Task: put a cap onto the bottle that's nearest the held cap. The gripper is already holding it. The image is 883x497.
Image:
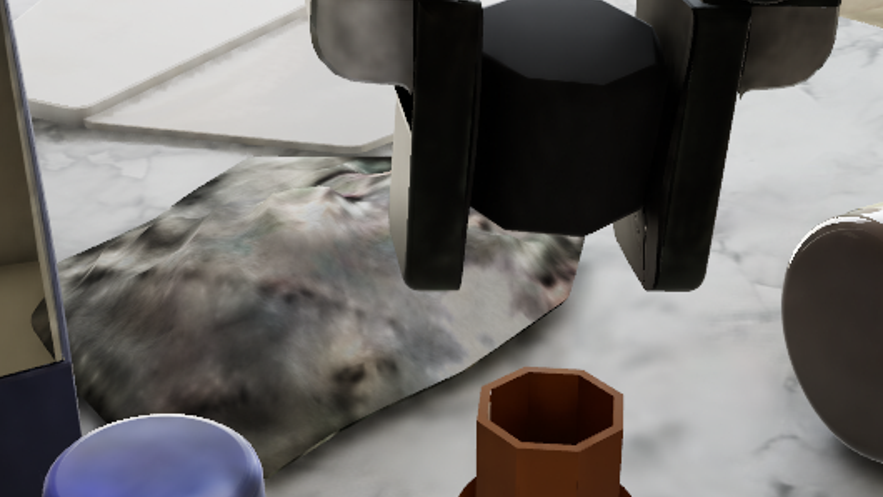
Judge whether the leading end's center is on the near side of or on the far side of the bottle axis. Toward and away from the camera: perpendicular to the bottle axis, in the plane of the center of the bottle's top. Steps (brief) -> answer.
Leading end at (543, 184), bottle at (550, 407)
Gap along the axis ≈ 36.2 mm
Pushed straight on, it lands at (535, 414)
Its miss has a component of 7.9 px to the near side
Scale that way ≈ 4.03 px/mm
Offset = 7.9 / 4.03 = 2.0 mm
=> near side
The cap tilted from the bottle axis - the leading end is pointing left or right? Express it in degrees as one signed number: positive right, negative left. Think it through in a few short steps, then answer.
Leading end at (543, 184)
20 mm back along its center line: (563, 47)
If it were straight, that would be at (548, 39)
The difference has a component of 15.1 px right
At about 8.17 px/mm, that's 15.1 / 8.17 = 1.8 mm
Its back end leans asin(1.8 / 20) = 5° that way, so its leading end points left
=> -5
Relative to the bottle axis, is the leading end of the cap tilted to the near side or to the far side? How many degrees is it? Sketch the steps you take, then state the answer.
Leading end at (543, 184)
20 mm back along its center line: (563, 47)
If it were straight, that would be at (548, 39)
The difference has a component of 6.7 px to the near side
At about 3.09 px/mm, that's 6.7 / 3.09 = 2.2 mm
Its back end leans asin(2.2 / 20) = 6° that way, so its leading end points to the far side
=> 6° to the far side
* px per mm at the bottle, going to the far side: 4.0
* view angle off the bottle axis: 56°
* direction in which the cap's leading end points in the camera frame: [-0.07, 0.79, 0.61]
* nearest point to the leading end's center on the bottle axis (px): (560, 177)
